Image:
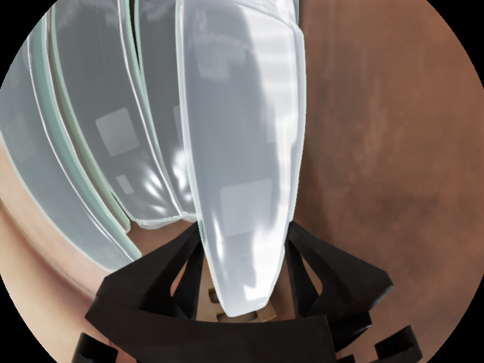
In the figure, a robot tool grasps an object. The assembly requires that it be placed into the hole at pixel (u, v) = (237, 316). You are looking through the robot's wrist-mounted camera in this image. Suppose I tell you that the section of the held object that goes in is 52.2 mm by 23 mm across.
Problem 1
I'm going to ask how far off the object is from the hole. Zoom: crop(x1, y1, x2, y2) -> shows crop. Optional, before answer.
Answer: crop(170, 200, 330, 360)
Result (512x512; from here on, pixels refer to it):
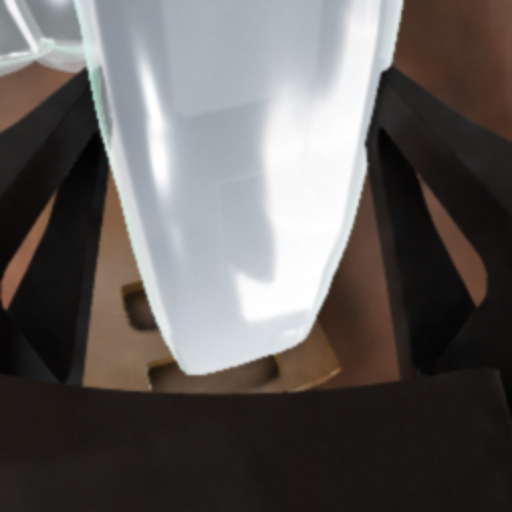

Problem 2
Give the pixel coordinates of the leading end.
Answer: (240, 338)

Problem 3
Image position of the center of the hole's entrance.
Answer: (215, 372)

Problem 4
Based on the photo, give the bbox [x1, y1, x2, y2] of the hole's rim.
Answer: [145, 328, 283, 410]

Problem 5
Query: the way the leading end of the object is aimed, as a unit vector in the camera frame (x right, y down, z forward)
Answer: [0.02, 0.87, 0.49]

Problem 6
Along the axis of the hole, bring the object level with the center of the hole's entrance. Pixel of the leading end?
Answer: (237, 346)

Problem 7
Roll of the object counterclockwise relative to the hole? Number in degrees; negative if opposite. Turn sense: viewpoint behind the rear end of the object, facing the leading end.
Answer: -1

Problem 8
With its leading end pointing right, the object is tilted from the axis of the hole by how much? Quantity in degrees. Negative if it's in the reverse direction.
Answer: 4

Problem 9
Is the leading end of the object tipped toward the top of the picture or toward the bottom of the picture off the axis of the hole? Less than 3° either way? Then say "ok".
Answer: down

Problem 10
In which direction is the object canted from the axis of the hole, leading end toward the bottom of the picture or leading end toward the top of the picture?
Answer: down

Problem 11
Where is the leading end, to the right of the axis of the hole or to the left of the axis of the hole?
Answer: right

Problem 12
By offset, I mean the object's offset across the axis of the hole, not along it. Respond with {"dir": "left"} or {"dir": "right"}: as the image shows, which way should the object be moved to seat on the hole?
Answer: {"dir": "left"}

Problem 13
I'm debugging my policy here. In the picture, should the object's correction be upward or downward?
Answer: Downward

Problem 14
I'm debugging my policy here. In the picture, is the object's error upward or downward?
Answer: Upward
